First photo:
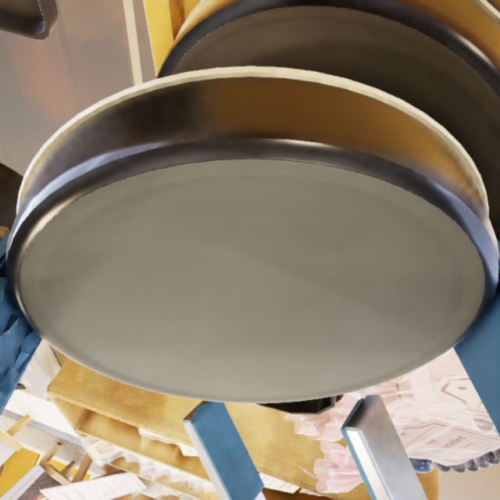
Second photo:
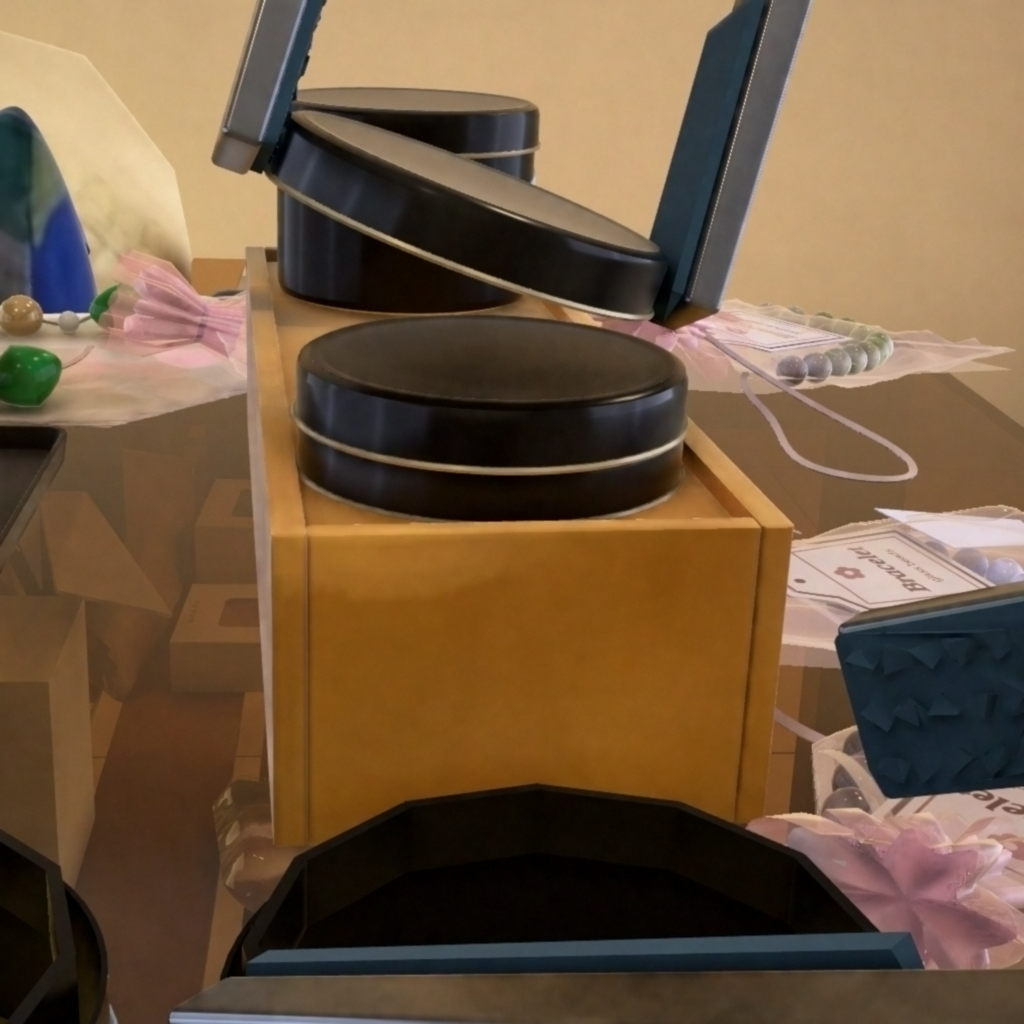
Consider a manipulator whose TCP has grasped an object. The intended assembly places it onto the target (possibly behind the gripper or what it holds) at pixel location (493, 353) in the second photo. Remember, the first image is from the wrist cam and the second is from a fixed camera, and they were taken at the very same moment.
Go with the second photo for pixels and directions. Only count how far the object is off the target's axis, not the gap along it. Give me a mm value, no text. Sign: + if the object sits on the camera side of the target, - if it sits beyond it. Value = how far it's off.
1
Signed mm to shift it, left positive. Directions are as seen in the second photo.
-6 mm
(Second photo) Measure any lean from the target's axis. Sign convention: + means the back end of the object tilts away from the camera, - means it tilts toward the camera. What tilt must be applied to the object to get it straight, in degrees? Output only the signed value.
-2
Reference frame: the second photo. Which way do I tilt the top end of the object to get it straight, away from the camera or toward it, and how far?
Toward the camera, 2 degrees
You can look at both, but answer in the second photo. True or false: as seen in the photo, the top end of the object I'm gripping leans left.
False
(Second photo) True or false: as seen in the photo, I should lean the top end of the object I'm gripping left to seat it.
True
